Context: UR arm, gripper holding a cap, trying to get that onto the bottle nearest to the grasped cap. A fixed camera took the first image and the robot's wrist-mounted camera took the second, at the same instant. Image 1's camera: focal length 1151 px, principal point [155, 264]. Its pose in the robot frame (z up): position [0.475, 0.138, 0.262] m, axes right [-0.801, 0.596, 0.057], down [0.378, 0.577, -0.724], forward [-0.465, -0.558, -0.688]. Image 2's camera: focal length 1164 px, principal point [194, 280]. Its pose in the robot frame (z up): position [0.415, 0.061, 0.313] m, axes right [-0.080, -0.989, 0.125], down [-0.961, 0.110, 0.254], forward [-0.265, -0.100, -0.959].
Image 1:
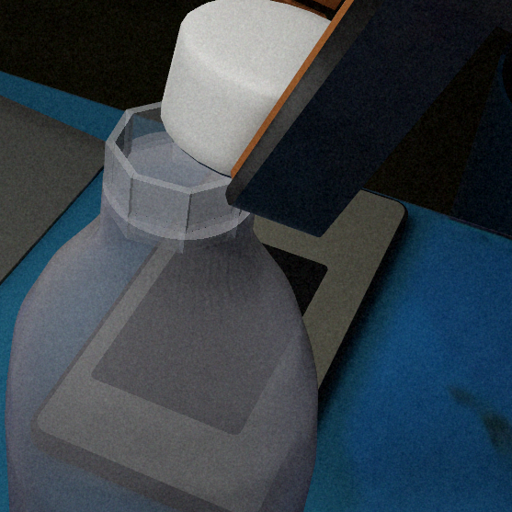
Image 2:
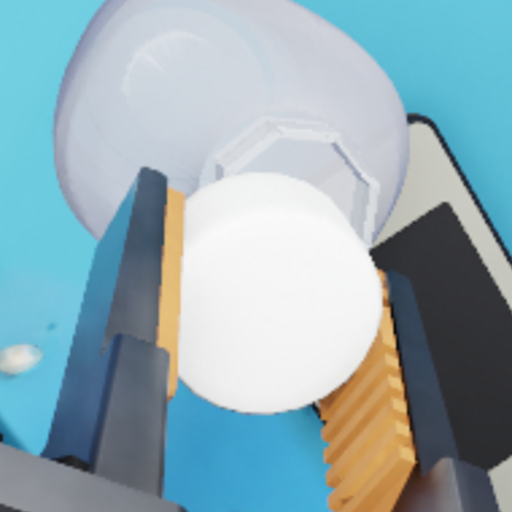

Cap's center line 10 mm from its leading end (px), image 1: [270, 79]
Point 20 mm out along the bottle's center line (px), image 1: [193, 34]
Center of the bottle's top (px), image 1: [183, 143]
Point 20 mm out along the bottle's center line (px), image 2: [331, 239]
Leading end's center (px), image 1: [253, 134]
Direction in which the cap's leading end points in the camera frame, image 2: [-0.11, -0.41, 0.90]
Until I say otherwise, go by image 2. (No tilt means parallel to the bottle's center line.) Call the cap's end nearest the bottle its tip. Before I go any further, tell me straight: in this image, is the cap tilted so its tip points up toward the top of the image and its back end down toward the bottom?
Yes
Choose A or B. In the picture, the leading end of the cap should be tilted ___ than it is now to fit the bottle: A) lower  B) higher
A
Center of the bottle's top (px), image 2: [298, 209]
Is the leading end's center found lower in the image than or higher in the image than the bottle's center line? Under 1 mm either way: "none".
Lower
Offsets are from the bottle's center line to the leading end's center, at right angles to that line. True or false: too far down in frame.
True
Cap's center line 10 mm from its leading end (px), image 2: [264, 299]
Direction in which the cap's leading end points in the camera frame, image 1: [-0.20, 0.76, 0.62]
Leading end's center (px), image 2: [252, 269]
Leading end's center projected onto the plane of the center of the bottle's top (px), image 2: [248, 263]
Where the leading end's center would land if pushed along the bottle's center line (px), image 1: [250, 154]
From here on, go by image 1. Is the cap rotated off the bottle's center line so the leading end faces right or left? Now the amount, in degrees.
8 degrees left
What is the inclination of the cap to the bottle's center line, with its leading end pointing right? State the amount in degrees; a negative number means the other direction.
-8
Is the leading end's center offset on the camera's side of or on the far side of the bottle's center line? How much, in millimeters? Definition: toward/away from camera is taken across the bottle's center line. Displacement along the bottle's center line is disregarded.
1 mm to the camera's side
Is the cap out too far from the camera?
No
